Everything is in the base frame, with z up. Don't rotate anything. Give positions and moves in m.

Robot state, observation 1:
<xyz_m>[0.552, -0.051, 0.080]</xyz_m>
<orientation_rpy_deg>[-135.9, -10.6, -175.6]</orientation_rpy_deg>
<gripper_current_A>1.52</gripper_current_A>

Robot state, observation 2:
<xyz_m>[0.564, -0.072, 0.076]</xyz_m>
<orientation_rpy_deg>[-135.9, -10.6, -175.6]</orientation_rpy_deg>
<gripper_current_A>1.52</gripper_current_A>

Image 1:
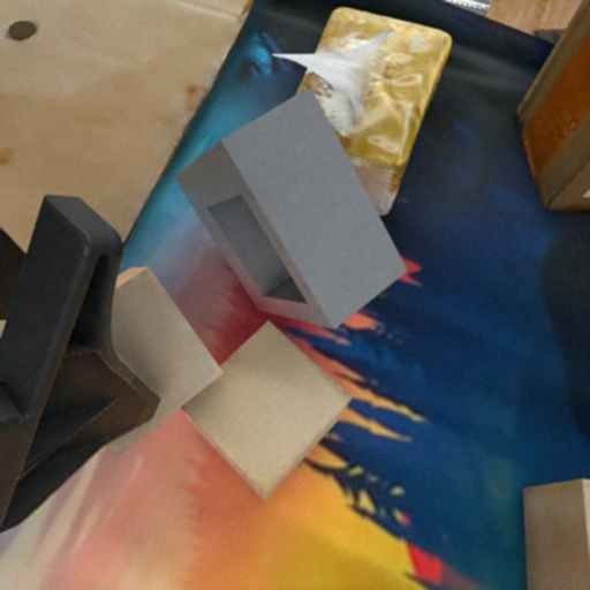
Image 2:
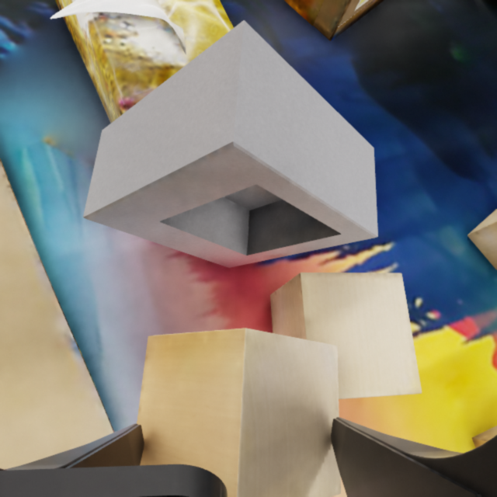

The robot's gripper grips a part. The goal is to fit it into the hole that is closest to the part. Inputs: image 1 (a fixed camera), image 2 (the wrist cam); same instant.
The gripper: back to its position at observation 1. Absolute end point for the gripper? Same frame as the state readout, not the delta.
[0.552, -0.051, 0.080]
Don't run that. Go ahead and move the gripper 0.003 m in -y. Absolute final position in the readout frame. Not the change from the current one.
[0.564, -0.075, 0.076]
